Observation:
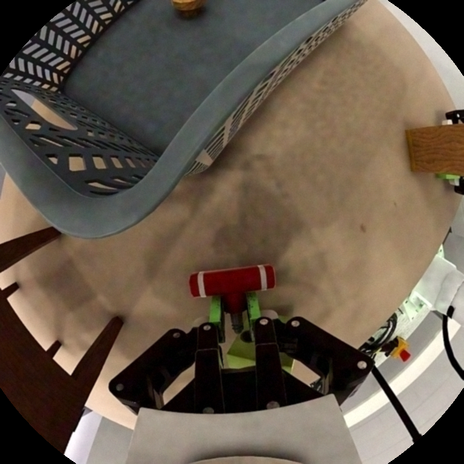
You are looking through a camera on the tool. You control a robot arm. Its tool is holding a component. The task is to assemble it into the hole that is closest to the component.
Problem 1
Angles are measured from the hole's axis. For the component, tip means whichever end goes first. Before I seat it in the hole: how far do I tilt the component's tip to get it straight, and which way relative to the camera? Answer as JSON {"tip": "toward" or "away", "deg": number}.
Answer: {"tip": "away", "deg": 14}
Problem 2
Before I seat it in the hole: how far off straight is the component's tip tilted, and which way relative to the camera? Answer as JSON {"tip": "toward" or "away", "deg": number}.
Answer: {"tip": "toward", "deg": 14}
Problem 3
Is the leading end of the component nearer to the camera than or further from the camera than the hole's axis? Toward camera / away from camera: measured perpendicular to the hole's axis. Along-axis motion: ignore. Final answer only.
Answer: Nearer
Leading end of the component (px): (238, 332)
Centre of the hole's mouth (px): (249, 336)
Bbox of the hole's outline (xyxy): [241, 331, 256, 341]
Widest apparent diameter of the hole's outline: 15 px
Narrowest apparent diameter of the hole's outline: 10 px
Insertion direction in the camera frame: [0.11, 0.96, 0.27]
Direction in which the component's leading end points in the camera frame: [0.11, 0.99, 0.04]
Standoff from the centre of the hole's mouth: 13 mm
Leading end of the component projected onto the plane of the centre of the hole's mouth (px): (239, 341)
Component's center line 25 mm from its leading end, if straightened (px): (235, 310)
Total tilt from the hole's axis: 14 degrees
